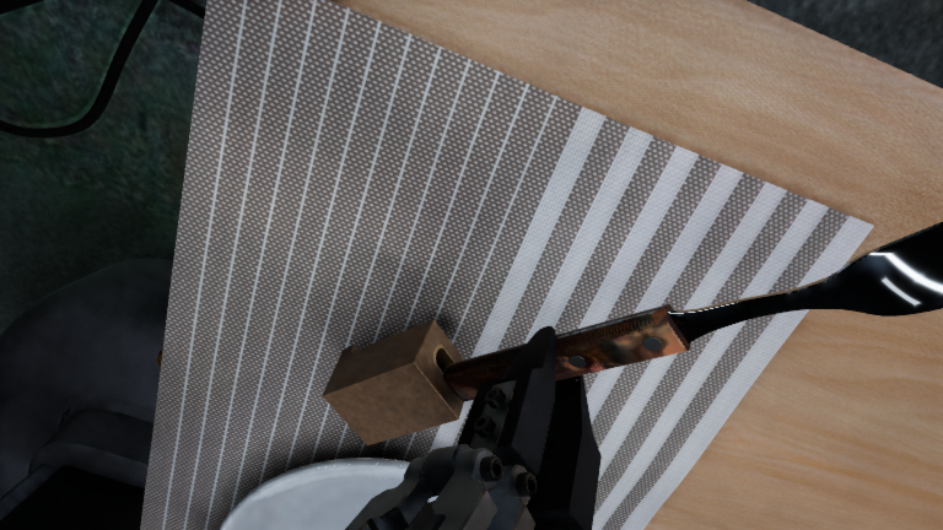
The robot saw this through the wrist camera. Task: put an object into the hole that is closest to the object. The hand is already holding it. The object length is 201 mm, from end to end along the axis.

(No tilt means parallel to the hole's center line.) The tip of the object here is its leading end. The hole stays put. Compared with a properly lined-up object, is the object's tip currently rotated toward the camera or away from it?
The tip is rotated 12° away from the camera.

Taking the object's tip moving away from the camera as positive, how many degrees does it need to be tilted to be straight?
-12°

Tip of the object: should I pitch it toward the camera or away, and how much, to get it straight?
Toward, 12°

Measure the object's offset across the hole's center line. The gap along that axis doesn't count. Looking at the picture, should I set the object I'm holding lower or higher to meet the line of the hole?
higher

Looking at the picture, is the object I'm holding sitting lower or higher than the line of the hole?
lower

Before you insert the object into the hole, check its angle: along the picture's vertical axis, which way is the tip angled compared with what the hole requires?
Up

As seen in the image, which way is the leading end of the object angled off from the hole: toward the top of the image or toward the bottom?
top

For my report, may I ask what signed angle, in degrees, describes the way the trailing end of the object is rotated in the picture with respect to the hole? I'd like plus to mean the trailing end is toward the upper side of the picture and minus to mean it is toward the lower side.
-3°
